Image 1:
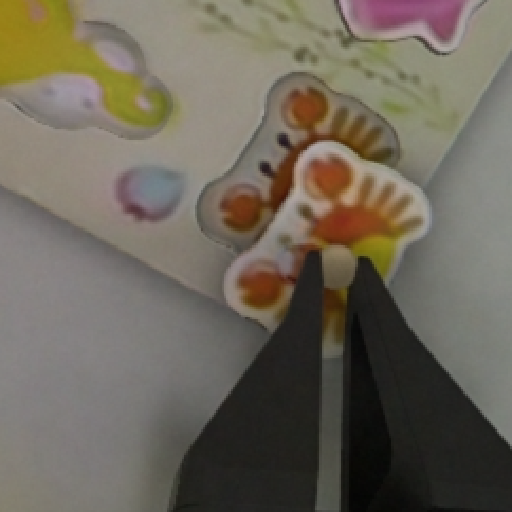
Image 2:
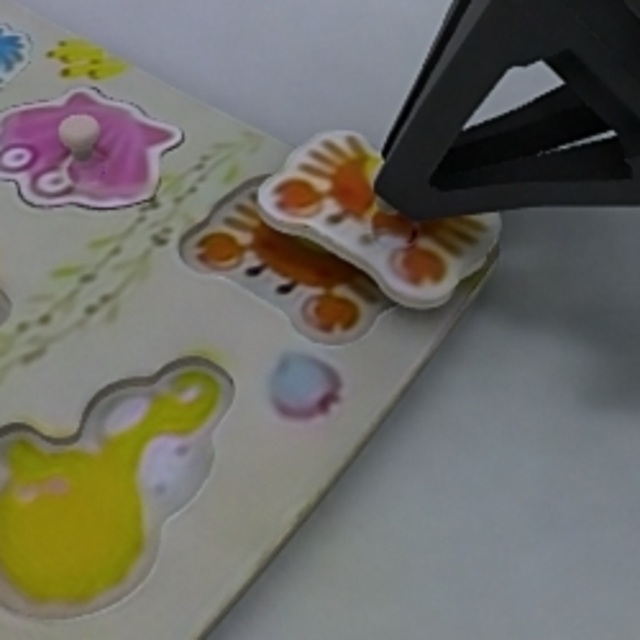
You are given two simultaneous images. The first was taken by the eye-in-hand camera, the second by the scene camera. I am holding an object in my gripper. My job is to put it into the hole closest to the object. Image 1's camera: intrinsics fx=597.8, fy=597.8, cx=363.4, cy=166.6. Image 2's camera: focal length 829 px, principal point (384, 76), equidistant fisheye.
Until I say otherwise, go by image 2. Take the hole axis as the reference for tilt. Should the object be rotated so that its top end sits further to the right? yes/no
no
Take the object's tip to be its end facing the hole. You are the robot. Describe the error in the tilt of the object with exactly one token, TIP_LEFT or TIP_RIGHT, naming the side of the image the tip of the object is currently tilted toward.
TIP_LEFT
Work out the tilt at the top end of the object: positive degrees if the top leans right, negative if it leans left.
+5°
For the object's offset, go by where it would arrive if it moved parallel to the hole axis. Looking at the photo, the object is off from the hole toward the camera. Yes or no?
No
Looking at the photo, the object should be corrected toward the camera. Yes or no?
Yes
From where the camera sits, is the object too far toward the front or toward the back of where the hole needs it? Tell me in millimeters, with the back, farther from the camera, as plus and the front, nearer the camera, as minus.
+7.6 mm
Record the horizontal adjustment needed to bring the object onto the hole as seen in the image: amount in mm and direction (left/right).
19.3 mm left
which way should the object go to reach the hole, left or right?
left
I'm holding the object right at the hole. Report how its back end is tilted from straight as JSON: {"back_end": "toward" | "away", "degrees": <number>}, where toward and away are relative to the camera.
{"back_end": "toward", "degrees": 2}
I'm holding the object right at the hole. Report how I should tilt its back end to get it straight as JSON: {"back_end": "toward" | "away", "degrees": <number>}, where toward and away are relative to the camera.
{"back_end": "away", "degrees": 2}
